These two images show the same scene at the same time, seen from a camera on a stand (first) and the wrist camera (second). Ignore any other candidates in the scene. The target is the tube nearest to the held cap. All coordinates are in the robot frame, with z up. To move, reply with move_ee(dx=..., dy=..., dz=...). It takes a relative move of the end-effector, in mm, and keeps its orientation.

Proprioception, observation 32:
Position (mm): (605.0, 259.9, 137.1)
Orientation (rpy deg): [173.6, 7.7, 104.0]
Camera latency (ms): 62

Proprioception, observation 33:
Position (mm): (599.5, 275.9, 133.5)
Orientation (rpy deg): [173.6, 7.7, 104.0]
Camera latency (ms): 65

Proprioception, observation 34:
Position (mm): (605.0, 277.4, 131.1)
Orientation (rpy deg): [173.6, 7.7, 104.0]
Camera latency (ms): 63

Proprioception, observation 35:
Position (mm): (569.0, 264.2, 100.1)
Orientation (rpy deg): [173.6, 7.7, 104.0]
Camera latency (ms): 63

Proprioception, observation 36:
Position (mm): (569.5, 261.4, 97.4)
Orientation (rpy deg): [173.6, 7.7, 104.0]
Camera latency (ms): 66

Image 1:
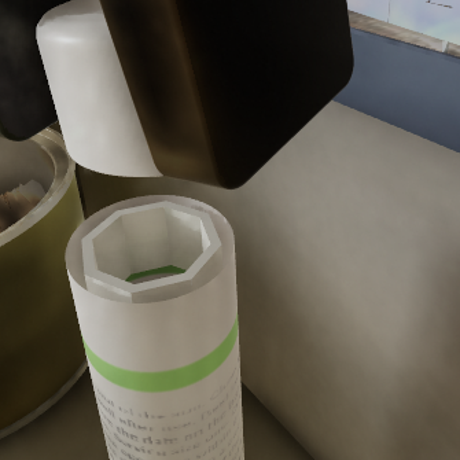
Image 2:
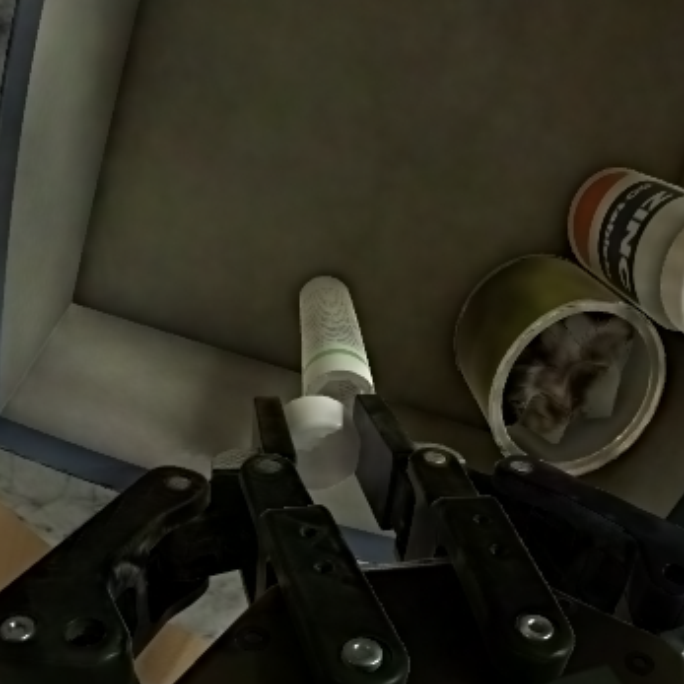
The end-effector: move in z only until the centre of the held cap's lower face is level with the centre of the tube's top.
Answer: move_ee(dx=0.0, dy=0.0, dz=-21.7)

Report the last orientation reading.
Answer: [173.6, 7.7, 104.0]

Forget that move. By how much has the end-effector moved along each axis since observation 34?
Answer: (-35.5, -16.0, -33.7)

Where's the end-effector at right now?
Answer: (569.5, 261.4, 97.4)
